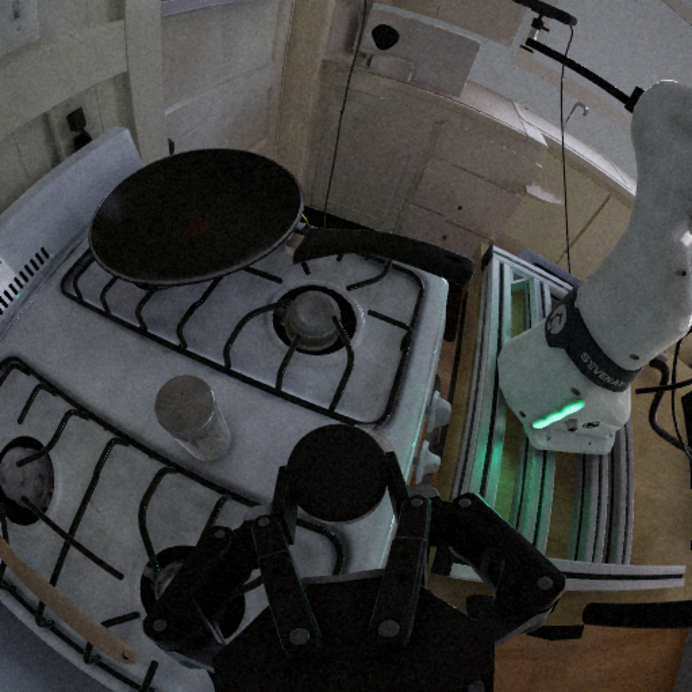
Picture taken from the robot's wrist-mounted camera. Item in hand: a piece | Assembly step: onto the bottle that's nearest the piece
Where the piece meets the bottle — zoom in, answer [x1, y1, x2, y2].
[230, 330, 480, 580]
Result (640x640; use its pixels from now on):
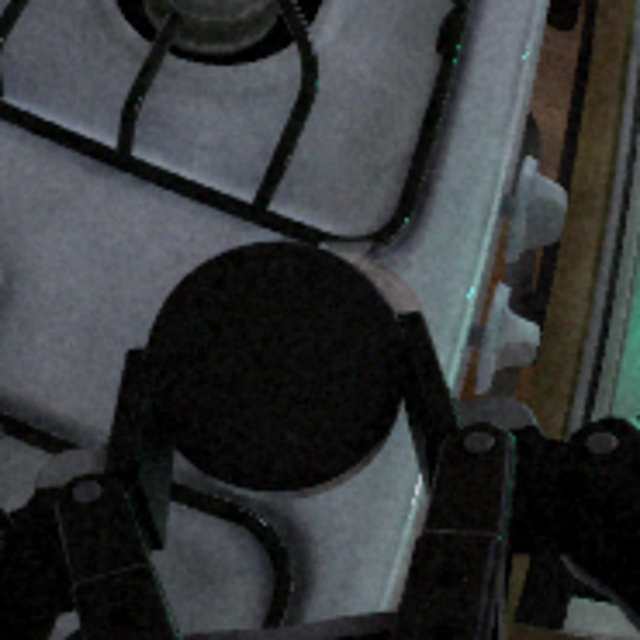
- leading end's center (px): (280, 381)
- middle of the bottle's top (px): (356, 327)
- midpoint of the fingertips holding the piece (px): (281, 363)
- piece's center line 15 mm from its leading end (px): (275, 365)
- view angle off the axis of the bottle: 19°
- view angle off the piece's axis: 13°
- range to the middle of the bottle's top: 20.8 cm
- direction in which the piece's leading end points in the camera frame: [0.04, 0.56, 0.83]

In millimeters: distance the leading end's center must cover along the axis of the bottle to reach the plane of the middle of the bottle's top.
Hard to tell from this far: roughly 14 to 36 mm. A closer look would settle it.
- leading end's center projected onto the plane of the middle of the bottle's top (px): (267, 393)
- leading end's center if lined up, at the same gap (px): (376, 309)

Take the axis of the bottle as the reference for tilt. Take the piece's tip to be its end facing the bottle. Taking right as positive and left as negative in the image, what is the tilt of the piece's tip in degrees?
13°

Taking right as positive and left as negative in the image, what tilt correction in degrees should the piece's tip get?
-13°

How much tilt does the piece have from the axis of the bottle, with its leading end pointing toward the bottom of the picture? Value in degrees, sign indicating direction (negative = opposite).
3

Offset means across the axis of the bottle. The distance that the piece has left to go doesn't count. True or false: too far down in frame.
True

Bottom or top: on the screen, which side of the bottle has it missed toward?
bottom
